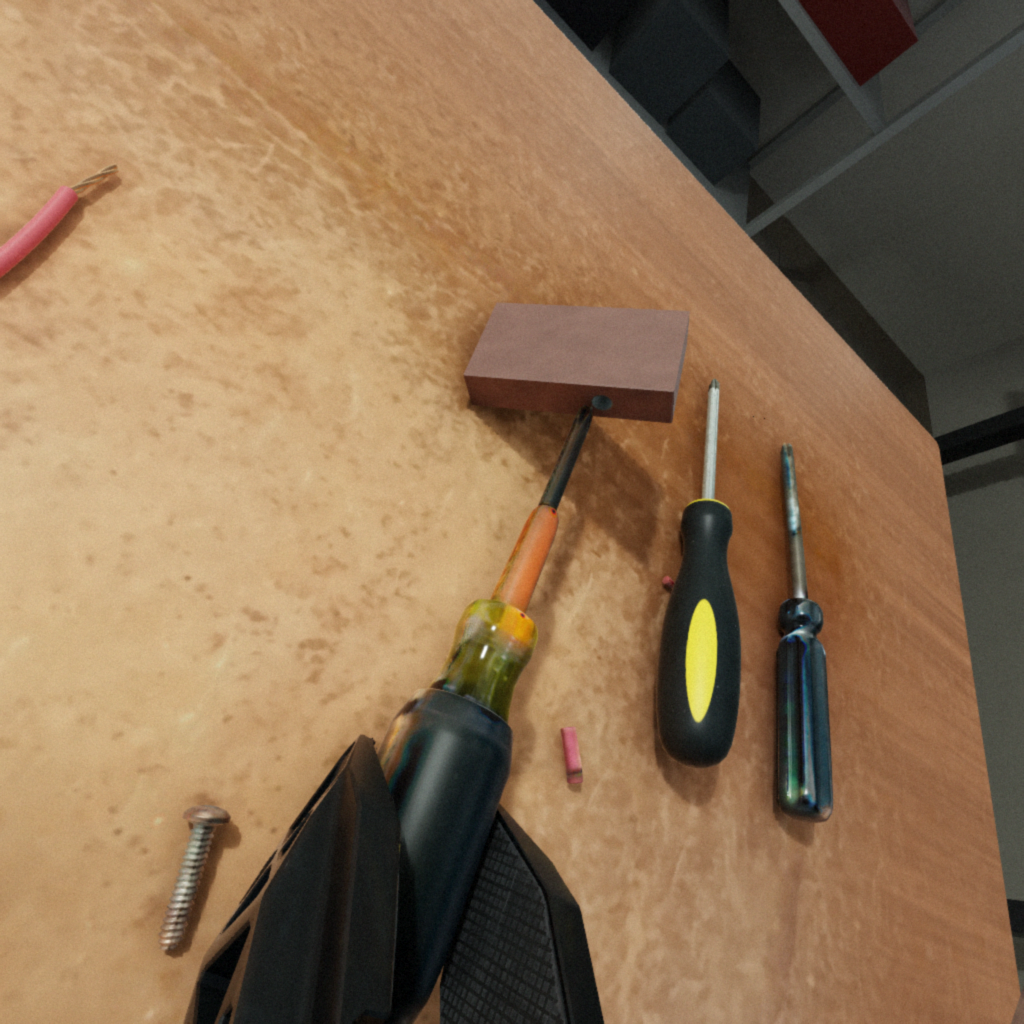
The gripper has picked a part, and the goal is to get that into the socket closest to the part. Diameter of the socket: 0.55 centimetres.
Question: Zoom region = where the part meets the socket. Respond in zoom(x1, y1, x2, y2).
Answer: zoom(520, 370, 640, 490)
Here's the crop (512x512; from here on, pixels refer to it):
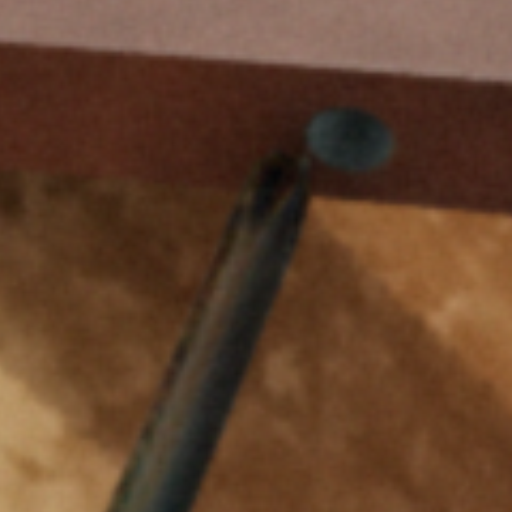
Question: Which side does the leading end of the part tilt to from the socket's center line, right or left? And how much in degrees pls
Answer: right, 5°
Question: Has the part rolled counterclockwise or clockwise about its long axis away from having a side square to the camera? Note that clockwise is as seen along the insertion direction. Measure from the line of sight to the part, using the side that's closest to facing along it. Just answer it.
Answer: counterclockwise
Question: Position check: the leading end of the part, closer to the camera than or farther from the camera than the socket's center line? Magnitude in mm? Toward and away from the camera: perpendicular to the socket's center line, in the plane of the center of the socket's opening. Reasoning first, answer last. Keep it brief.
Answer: Leading end at x=291, y=163, socket at x=349, y=140
Gap along the axis ≈ 1.0 mm
Pushed straight in, it lands at x=294, y=153
Its miss has a component of 26.5 px farther from the camera
Scale that way ≈ 10.83 px/mm
Offset = 26.5 / 10.83 = 2.4 mm
Final answer: farther, 2.4 mm
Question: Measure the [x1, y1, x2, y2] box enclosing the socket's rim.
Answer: [308, 109, 391, 169]
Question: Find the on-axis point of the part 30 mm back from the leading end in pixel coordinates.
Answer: x=147, y=505
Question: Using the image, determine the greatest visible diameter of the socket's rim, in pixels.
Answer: 84 px
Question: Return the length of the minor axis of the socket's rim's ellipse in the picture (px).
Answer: 59 px
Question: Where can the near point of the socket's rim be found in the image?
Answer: x=358, y=111
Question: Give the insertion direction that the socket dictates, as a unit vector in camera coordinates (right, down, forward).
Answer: [0.27, -0.79, 0.54]
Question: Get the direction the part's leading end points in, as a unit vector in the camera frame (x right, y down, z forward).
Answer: [0.35, -0.77, 0.53]
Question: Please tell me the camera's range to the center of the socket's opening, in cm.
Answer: 18.3 cm
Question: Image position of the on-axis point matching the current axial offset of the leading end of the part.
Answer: x=346, y=150
